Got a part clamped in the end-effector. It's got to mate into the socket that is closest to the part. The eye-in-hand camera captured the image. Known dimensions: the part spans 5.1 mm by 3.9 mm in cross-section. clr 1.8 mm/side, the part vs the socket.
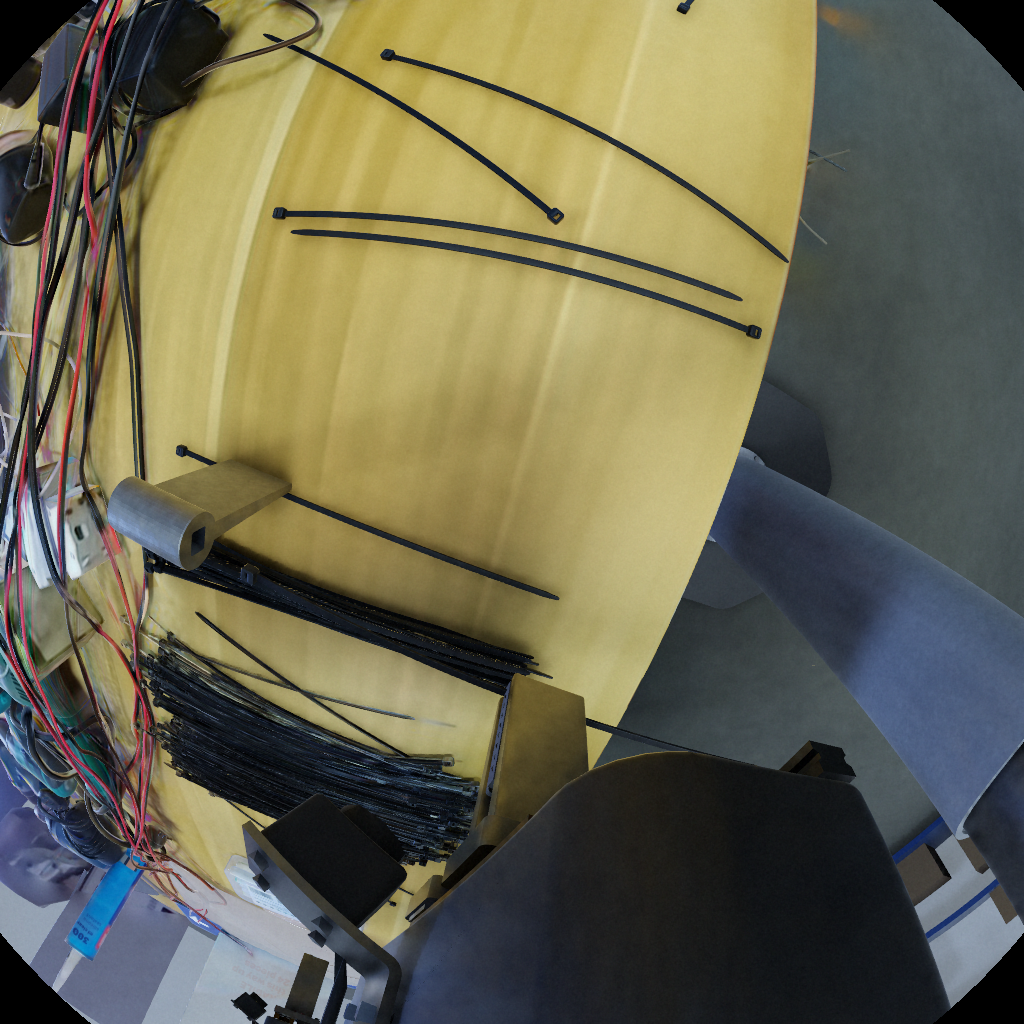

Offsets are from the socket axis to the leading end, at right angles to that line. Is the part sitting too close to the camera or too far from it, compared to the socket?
Too far
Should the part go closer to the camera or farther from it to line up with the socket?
Closer
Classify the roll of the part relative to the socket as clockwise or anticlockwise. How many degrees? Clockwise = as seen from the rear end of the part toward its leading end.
Hard to tell from this view: probably between 1° clockwise and 29° anticlockwise. A closer look or another angle would help.
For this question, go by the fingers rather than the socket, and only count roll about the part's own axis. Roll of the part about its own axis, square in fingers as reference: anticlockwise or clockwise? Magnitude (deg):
Unclear from this view: somewhere between 16° clockwise and 14° anticlockwise. I'd look again from closer, or from another side.
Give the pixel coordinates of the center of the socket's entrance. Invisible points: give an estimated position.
(198, 541)
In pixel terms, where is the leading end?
(243, 570)
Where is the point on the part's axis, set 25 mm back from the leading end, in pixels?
(306, 605)
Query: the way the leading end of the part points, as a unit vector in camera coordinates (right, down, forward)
[-0.92, -0.40, -0.03]
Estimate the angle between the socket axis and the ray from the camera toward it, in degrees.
58
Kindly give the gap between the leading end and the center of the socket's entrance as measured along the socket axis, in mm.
17.8
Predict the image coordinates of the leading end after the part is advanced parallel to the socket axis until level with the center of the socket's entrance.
(202, 550)
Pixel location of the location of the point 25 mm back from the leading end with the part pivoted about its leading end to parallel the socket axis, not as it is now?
(308, 599)
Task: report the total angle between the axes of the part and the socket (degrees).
4
